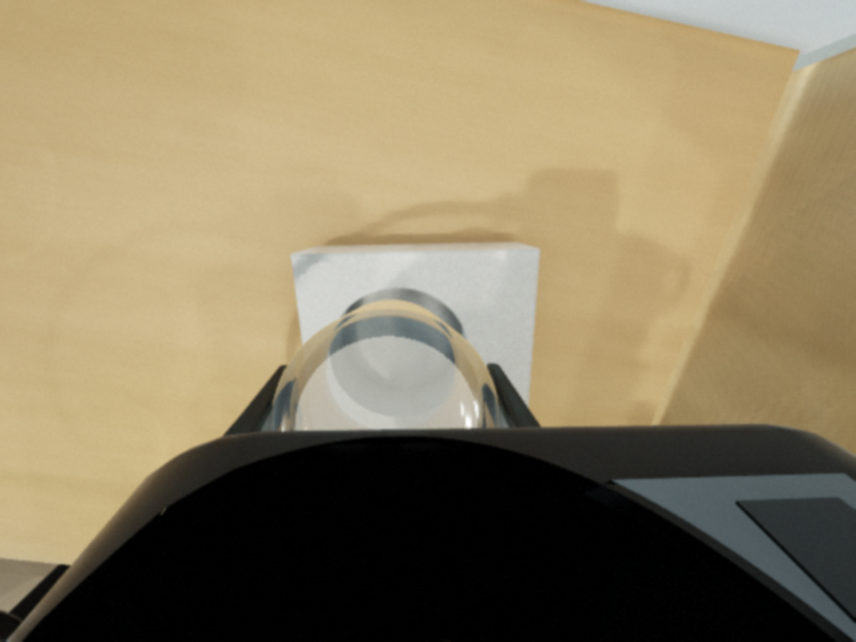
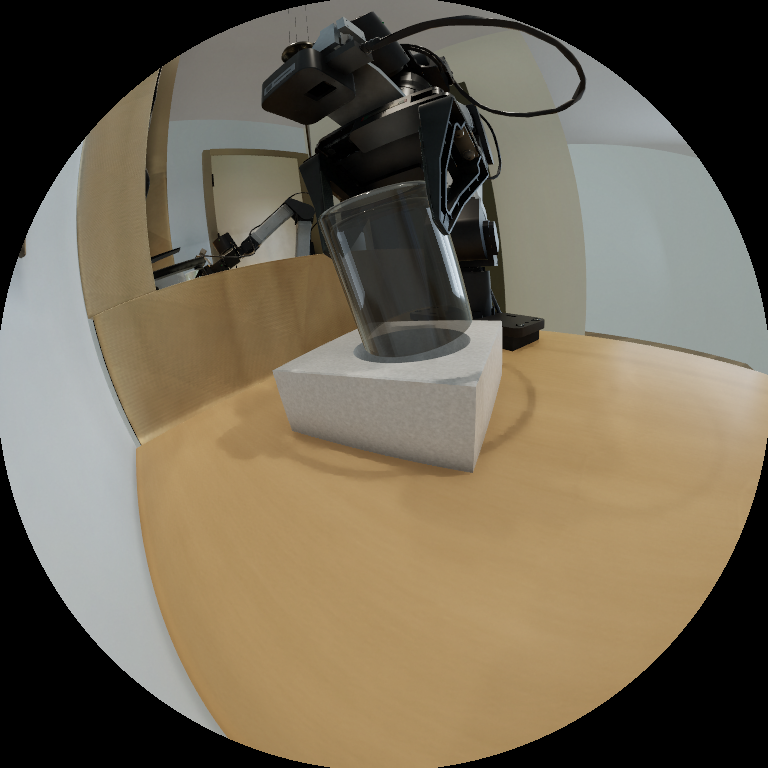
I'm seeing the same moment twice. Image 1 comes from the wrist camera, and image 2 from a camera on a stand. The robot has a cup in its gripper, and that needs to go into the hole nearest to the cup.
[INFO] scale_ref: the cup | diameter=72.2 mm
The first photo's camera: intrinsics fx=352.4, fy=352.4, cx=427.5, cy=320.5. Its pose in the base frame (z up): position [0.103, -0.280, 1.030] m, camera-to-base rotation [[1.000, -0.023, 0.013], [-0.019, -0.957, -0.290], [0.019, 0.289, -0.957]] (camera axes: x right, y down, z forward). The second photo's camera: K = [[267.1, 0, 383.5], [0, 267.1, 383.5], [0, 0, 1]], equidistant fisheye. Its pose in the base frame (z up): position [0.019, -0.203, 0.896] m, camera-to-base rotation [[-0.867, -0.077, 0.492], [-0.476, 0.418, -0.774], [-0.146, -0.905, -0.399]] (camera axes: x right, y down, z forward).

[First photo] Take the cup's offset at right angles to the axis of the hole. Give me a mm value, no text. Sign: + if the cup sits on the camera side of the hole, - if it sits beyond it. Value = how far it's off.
-3.7

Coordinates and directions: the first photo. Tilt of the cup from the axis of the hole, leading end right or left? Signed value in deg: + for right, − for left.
-2

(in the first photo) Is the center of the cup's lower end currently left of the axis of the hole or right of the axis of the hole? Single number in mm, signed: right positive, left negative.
-3.0

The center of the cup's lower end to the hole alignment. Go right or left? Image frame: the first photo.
Right

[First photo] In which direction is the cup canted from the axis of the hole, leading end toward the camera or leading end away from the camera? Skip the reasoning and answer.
Away

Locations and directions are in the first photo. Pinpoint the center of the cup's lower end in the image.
(391,368)

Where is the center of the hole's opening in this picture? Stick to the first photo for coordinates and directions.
(399,356)

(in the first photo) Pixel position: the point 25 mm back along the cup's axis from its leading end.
(391,379)

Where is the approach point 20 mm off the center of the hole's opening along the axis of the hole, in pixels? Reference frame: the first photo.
(397,371)

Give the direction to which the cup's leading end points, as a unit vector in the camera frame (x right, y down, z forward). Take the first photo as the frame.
[-0.09, -0.06, 0.99]

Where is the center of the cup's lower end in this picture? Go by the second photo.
(416,327)

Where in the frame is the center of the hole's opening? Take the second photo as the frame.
(411,342)

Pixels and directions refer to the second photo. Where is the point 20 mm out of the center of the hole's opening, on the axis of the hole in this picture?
(407,312)

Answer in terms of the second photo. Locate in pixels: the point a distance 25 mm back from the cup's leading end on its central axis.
(405,291)

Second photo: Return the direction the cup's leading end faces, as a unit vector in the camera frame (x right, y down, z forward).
[0.32, 0.79, 0.53]

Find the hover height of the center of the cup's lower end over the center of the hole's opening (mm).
9.4

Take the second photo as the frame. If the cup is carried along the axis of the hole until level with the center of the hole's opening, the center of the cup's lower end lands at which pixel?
(418,340)

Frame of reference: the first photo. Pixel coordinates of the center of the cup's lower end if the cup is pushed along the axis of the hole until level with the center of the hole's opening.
(393,361)

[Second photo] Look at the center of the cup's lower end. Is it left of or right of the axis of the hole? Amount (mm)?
4.6 mm right
